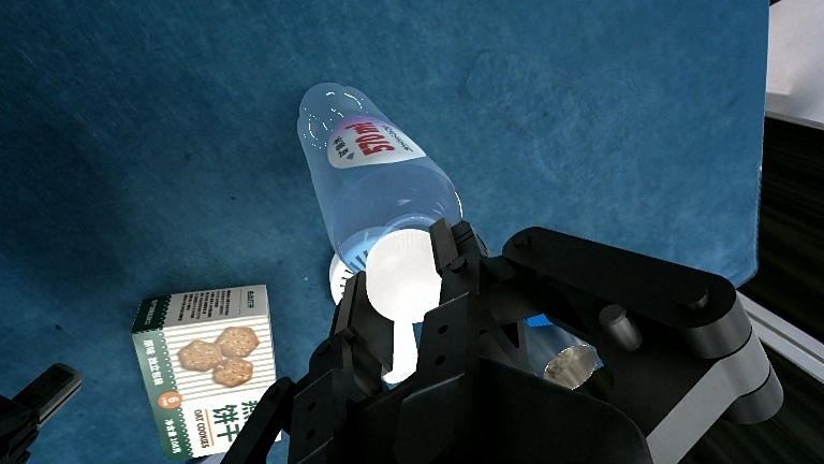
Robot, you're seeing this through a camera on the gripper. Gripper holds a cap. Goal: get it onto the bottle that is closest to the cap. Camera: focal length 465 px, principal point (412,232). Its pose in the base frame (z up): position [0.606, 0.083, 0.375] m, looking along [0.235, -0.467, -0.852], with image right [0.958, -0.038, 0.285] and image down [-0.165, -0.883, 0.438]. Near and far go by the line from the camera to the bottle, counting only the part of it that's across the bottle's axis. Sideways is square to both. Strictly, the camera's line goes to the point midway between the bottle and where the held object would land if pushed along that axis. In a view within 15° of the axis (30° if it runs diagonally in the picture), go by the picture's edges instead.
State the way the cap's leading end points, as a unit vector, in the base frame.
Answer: [0.22, 0.00, -0.97]
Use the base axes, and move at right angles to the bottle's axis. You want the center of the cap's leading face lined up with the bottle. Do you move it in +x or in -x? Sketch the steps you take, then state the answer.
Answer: Move right ≈ 4.0 mm, along [0.92, 0.39, 0.00]
Move away from the camera ≈ 3.7 mm, along [0.39, -0.92, 0.00]
x: 4.0 × 0.92 + 3.7 × 0.39 = 5.1 mm
Final answer: +x
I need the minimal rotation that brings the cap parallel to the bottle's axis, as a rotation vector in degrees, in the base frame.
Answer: [0, 13, 0]
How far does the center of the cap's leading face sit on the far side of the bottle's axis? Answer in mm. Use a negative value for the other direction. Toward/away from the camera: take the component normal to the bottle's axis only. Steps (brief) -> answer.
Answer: Leading end at (408,266), bottle at (412,252)
Gap along the axis ≈ 12.6 mm
Pushed straight on, it lands at (399,250)
Its miss has a component of 7.7 px towards the camera
Scale that way ≈ 2.09 px/mm
Offset = 7.7 / 2.09 = 3.7 mm
Final answer: -3.7
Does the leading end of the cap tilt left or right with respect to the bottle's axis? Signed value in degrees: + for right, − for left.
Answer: 12
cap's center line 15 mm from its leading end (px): (411,289)
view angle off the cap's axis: 32°
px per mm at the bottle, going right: 2.5
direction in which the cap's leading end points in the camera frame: [-0.06, -0.47, 0.88]
